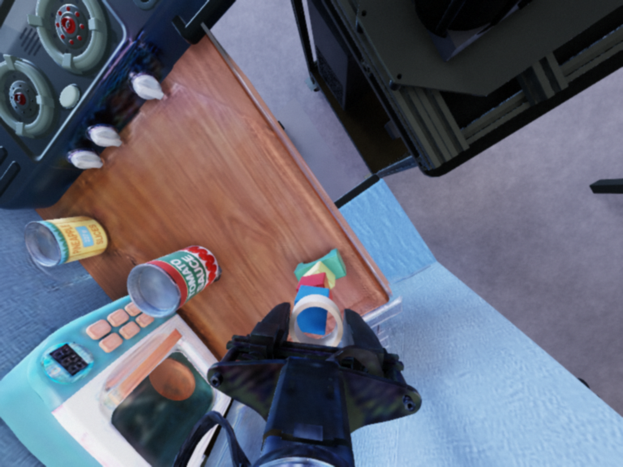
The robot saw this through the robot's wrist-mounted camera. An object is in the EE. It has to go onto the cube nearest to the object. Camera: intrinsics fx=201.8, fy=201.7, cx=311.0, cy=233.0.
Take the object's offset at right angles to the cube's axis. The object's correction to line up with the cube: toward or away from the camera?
Away
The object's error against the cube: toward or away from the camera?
Toward
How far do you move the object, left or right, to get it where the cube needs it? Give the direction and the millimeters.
6 mm left
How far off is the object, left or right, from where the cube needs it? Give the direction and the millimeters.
6 mm right
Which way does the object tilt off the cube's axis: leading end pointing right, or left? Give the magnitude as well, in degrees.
3 deg left
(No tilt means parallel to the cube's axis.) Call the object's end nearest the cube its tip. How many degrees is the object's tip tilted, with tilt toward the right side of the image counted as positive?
-3°
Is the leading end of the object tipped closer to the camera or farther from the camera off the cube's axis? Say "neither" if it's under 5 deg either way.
Farther
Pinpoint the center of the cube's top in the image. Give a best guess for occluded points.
[309, 318]
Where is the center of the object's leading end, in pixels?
[316, 318]
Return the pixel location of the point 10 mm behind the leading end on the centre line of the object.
[316, 325]
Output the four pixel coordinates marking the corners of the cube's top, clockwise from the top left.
[294, 299], [328, 304], [325, 336], [292, 331]
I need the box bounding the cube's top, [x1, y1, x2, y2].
[292, 299, 328, 336]
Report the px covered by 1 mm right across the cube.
1.2
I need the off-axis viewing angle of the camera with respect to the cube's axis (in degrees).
35
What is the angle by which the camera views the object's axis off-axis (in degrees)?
26
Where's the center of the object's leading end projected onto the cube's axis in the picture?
[308, 323]
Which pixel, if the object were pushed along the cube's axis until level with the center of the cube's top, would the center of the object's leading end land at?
[317, 314]
